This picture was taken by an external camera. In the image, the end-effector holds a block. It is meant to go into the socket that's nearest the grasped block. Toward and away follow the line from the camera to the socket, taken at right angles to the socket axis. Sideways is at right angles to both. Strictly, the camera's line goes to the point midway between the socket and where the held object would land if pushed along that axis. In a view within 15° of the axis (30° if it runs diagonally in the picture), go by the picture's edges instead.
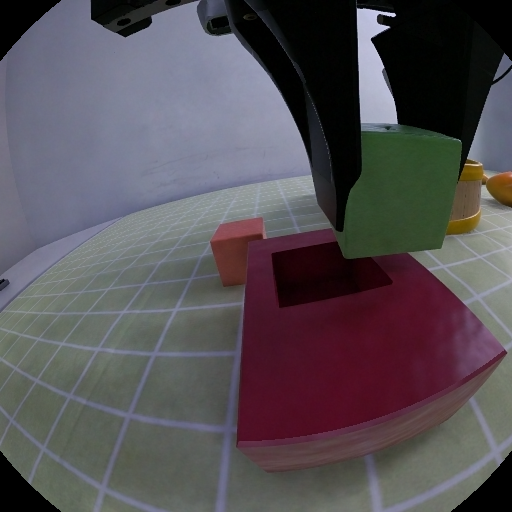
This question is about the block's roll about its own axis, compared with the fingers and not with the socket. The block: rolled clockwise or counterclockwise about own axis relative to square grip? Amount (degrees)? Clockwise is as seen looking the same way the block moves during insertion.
clockwise, 6.6°
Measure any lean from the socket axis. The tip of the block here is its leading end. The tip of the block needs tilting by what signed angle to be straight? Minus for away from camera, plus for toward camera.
+7.2°
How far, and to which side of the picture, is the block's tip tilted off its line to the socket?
4.2° to the left
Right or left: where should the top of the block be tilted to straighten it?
left
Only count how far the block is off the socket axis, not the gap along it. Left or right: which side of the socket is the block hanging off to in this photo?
right
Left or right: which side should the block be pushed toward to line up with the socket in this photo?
left
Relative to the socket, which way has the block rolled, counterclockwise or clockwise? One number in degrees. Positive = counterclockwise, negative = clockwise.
-6.3
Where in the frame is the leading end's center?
(378, 225)
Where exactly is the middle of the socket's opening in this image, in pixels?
(324, 265)
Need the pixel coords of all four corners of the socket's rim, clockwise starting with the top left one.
(269, 252), (352, 238), (395, 283), (277, 308)
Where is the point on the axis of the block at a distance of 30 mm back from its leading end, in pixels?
(383, 139)
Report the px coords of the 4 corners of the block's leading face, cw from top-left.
(322, 208), (398, 204), (443, 249), (344, 259)
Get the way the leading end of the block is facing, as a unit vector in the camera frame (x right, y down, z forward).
[0.16, 0.81, 0.56]
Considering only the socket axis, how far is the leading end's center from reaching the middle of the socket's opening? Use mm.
13.4 mm
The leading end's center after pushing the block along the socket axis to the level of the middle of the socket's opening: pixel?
(377, 259)
